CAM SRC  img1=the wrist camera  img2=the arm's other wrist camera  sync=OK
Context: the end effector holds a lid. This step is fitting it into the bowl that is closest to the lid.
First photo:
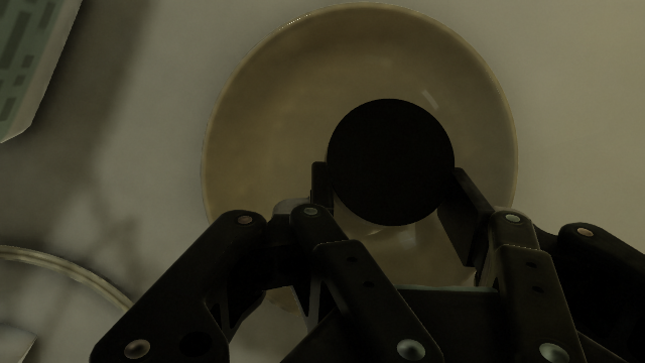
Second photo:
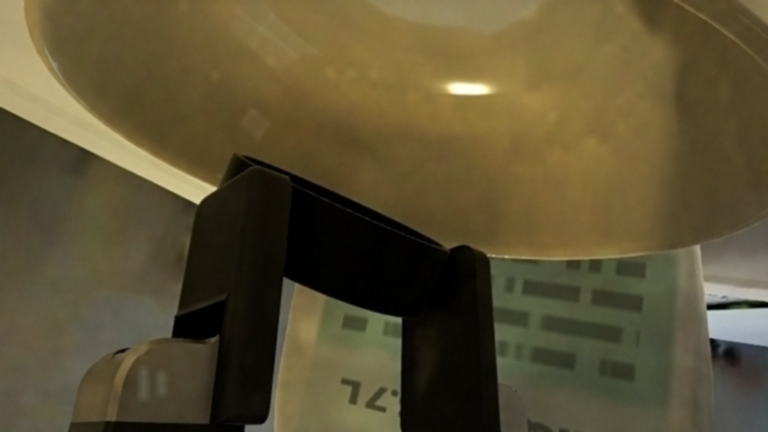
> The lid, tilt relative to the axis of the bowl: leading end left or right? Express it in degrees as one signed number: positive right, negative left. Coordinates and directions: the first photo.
-0.9
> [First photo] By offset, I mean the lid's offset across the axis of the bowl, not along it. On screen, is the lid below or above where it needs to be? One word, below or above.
above
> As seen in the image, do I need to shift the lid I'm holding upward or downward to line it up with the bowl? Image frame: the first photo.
downward
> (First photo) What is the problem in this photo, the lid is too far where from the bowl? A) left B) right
B
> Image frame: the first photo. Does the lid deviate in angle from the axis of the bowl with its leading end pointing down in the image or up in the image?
down
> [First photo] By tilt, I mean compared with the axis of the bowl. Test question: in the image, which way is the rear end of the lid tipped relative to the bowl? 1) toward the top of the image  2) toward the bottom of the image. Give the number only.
1
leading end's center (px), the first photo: (383, 167)
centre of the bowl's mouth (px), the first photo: (363, 177)
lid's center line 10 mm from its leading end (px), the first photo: (388, 163)
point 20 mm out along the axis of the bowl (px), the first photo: (371, 188)
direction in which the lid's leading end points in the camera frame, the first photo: [-0.08, 0.14, 0.99]
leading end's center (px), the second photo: (344, 201)
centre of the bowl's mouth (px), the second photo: (394, 169)
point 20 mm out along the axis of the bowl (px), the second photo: (375, 260)
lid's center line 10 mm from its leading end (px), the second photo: (325, 244)
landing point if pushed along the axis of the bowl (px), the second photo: (353, 162)
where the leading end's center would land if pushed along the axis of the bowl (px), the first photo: (379, 163)
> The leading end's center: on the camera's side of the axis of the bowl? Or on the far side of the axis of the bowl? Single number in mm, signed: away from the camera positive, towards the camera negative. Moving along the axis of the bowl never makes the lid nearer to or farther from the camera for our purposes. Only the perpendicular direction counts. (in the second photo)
1.3
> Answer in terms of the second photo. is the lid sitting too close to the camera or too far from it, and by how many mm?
too far from the camera, 1.3 mm
